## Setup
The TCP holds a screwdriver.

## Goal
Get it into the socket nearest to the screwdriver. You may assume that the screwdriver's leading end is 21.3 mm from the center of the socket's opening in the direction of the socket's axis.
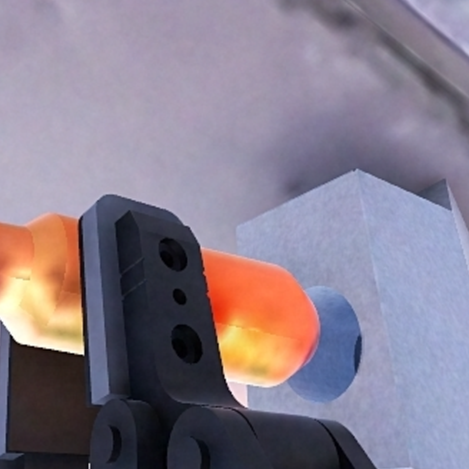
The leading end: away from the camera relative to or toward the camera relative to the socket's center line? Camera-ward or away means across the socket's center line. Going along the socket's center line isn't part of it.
Toward
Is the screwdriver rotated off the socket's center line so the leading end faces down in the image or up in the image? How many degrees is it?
Up, 1°
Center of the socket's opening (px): (316, 342)
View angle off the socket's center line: 42°
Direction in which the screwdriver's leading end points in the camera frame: [0.82, 0.32, 0.47]
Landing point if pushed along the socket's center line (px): (349, 343)
